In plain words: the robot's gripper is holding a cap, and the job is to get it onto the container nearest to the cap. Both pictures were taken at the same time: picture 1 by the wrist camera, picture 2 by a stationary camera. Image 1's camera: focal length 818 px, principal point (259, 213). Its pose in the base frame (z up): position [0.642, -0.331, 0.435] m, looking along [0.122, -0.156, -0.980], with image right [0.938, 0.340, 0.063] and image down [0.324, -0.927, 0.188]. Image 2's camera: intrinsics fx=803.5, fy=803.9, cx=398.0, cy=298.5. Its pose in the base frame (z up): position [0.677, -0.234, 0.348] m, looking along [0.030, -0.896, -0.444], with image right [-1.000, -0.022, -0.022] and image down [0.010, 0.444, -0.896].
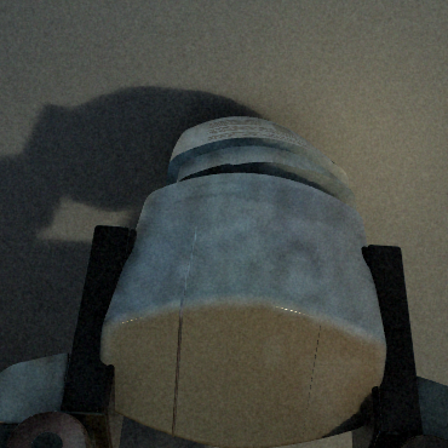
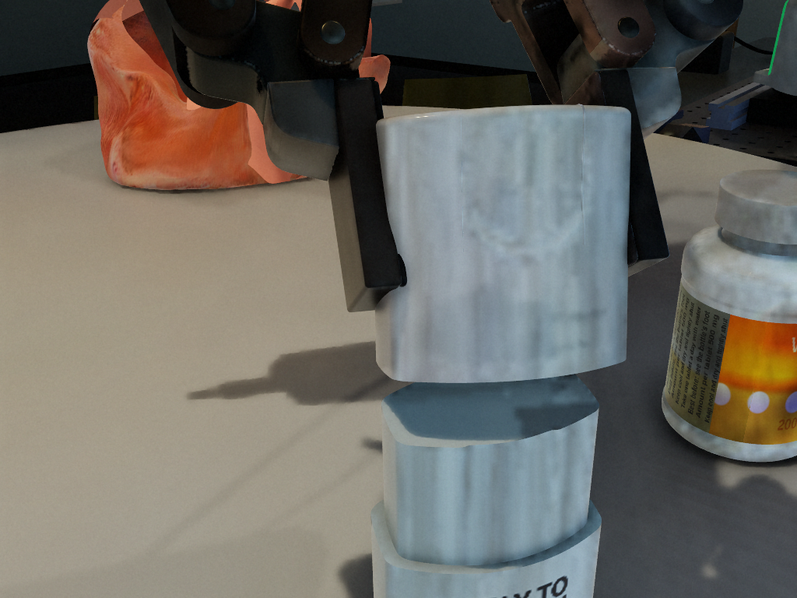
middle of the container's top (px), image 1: (264, 221)
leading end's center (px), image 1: (251, 240)
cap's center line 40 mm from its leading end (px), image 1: (247, 359)
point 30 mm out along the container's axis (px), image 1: (276, 254)
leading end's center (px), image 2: (499, 360)
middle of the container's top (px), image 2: (489, 401)
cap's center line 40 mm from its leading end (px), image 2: (494, 142)
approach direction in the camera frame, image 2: [0.02, 0.90, 0.44]
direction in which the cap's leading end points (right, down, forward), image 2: [0.04, 0.98, 0.17]
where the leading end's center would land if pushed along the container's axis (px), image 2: (498, 391)
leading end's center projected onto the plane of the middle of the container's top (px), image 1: (249, 233)

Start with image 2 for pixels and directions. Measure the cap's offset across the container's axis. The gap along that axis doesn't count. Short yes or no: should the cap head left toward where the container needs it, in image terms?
Yes

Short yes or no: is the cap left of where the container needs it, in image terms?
No

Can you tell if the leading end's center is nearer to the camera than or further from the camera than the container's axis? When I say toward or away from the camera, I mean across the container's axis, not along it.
further

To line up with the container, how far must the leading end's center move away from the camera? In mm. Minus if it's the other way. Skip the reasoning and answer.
-4

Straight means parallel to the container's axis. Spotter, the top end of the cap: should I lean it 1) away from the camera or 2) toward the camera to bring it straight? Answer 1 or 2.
2

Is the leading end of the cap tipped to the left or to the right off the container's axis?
right

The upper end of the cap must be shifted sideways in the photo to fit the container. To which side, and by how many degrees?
Right, 3°

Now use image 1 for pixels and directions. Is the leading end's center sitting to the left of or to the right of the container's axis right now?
left

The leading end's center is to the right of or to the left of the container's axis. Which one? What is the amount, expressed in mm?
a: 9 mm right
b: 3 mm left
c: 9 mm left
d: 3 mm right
b
